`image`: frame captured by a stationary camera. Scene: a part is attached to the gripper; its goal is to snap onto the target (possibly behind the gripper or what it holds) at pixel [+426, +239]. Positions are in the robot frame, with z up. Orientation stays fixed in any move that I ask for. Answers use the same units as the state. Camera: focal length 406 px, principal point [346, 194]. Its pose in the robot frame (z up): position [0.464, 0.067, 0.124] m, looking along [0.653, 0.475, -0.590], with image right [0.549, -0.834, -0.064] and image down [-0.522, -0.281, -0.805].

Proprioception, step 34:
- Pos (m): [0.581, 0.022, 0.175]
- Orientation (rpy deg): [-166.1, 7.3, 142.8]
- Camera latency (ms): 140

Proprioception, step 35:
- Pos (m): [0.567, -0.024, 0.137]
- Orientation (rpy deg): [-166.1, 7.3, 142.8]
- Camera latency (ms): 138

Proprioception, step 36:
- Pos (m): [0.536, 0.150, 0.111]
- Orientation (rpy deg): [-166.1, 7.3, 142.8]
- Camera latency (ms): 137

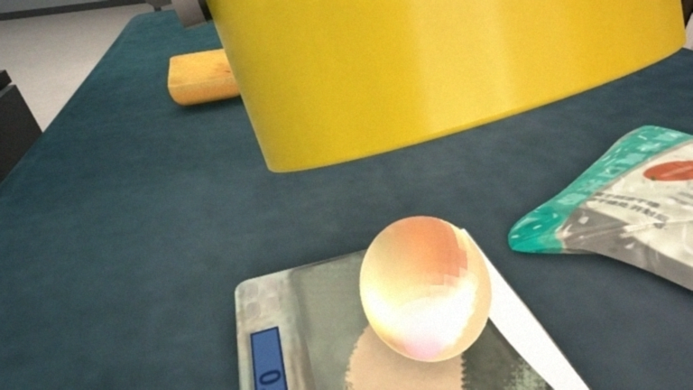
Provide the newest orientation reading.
[-166.1, 7.3, 142.8]
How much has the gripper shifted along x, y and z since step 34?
[-0.045, 0.128, -0.064]
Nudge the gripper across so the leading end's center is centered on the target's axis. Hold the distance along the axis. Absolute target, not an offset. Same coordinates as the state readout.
[0.537, 0.153, 0.111]
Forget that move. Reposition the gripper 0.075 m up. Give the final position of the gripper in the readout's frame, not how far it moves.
[0.536, 0.150, 0.186]
